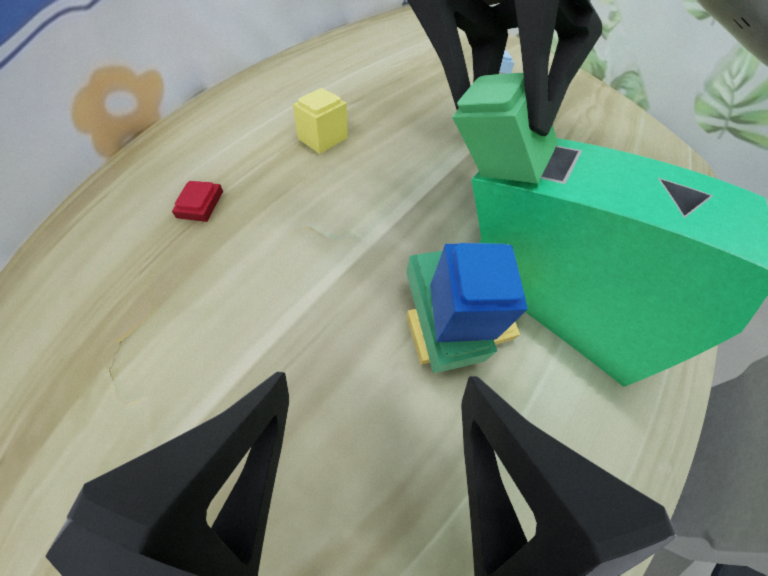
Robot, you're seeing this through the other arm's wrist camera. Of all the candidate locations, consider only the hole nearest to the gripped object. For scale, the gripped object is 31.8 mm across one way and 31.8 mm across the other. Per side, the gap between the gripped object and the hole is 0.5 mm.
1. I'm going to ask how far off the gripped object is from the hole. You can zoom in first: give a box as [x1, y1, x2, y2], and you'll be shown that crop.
[410, 40, 600, 230]
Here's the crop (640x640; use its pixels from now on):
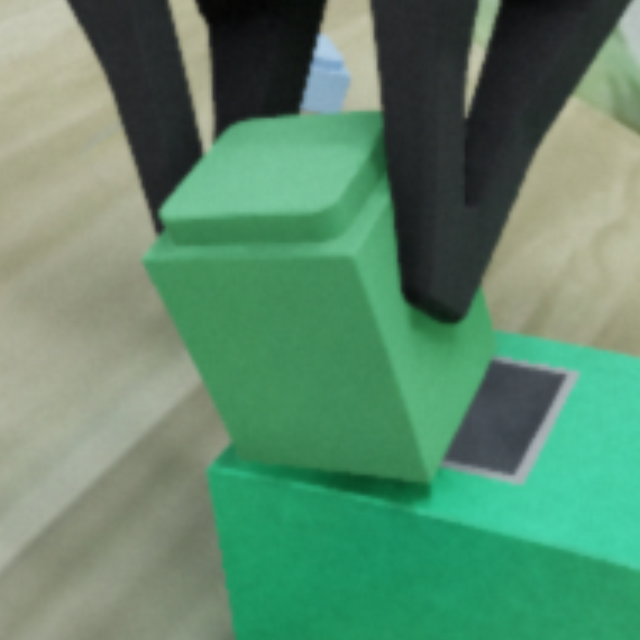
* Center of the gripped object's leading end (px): (372, 404)
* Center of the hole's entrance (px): (444, 402)
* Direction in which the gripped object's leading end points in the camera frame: [0.51, 0.51, 0.69]
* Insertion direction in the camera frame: [0.30, 0.64, 0.71]
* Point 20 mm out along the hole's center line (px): (437, 288)
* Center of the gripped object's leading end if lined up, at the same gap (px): (443, 374)
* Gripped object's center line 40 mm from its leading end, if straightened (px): (341, 154)
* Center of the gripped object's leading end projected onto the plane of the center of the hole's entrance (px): (374, 432)
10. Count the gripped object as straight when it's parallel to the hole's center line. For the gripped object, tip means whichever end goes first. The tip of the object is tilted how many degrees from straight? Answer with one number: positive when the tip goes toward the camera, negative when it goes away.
-8°
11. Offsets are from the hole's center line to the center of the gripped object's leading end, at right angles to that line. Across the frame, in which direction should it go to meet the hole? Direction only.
right
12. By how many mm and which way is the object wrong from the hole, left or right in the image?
11.4 mm left
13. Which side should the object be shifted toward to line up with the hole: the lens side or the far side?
the far side
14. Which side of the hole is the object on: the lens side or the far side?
the lens side
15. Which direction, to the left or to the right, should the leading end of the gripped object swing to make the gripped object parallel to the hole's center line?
Left
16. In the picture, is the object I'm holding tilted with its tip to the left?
No
